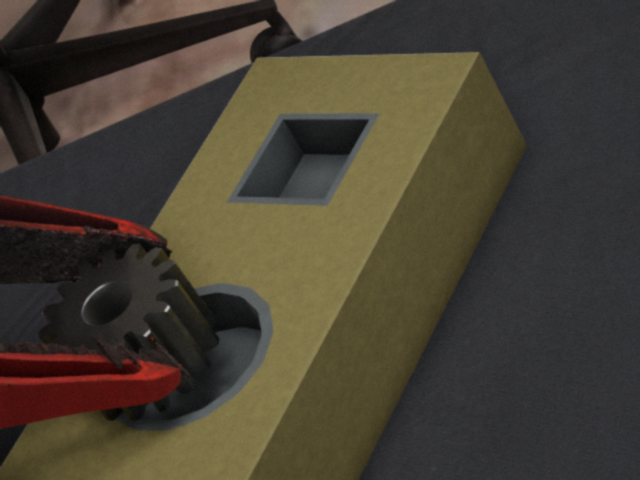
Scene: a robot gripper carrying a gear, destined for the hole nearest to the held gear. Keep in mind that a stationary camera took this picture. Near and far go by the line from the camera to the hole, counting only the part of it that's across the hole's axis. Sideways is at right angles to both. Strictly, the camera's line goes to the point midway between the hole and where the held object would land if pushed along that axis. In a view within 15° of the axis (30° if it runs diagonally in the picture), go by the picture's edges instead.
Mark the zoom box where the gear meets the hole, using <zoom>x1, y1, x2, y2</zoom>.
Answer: <zoom>40, 160, 360, 480</zoom>
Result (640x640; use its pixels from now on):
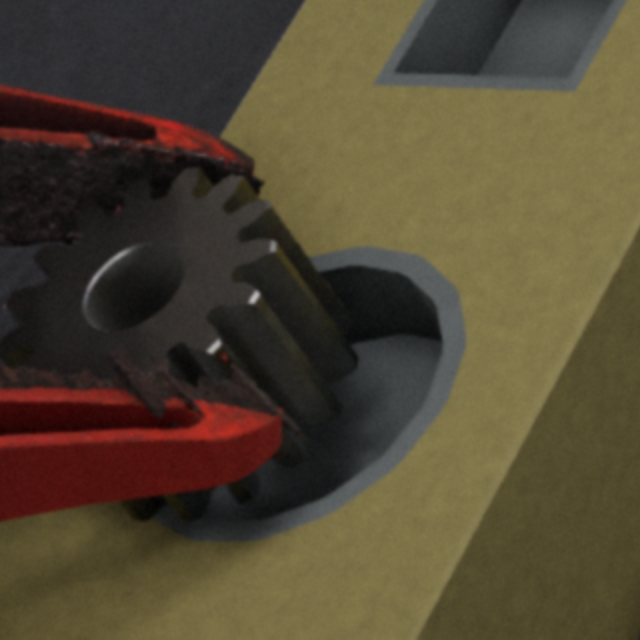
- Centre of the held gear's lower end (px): (222, 401)
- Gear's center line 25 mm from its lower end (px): (134, 286)
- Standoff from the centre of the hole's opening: 0.8 mm
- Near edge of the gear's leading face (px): (281, 482)
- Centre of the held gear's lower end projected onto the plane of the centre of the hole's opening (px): (225, 404)
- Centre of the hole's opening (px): (294, 390)
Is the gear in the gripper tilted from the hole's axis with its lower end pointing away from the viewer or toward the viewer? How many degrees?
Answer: Away, 1°
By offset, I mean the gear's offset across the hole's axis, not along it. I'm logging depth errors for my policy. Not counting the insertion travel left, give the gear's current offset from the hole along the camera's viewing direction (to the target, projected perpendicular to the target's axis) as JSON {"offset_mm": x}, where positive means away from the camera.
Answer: {"offset_mm": 6.6}
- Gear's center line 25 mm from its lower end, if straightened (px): (134, 283)
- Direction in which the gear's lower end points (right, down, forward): [0.42, 0.65, 0.63]
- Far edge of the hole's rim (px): (234, 311)
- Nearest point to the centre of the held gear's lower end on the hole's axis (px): (292, 387)
